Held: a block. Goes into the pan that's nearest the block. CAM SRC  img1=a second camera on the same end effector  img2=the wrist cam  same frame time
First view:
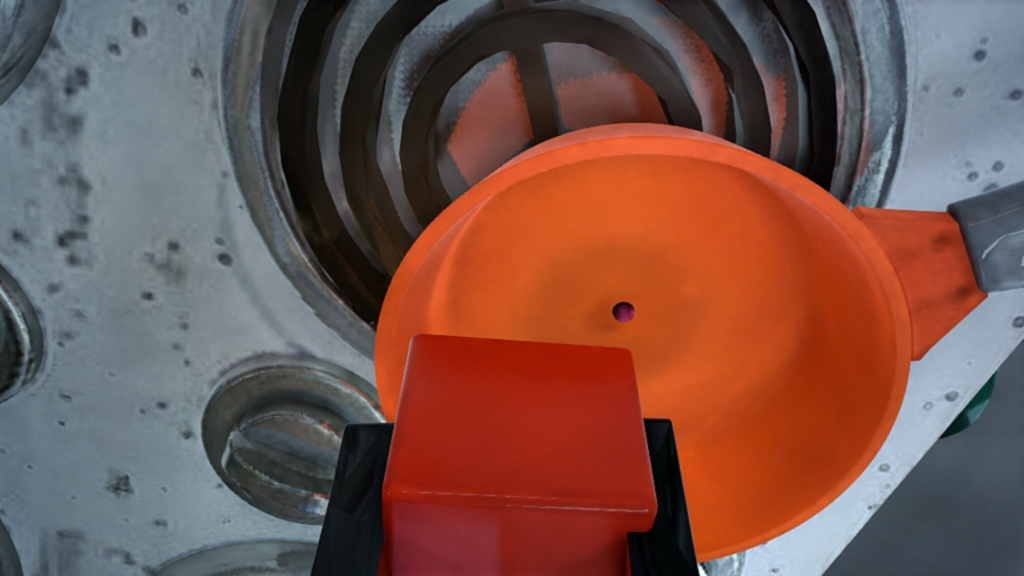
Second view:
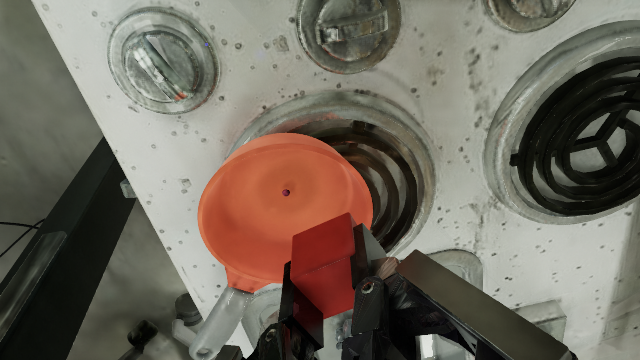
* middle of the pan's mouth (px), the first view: [635, 386]
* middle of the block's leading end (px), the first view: [514, 417]
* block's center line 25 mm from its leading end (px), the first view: [511, 559]
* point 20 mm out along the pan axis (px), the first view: [640, 465]
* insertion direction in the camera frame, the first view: [0.08, -0.50, 0.86]
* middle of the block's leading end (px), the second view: [333, 244]
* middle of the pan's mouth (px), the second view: [286, 221]
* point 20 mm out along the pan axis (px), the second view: [288, 246]
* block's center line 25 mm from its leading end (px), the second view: [336, 282]
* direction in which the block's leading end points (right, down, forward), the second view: [-0.02, -0.52, 0.85]
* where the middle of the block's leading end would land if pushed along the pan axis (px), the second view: [328, 216]
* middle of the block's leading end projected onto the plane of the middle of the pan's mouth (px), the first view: [525, 332]
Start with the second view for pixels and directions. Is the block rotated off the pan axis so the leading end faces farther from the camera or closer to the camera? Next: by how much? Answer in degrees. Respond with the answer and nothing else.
farther, 1°
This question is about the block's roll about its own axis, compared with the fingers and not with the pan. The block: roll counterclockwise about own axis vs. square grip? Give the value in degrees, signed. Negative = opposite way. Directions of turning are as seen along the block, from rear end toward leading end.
-7
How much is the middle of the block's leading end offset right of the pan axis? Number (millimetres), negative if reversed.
22
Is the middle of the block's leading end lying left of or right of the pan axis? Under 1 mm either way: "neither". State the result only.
right
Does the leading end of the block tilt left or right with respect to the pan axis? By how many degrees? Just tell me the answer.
right, 5°
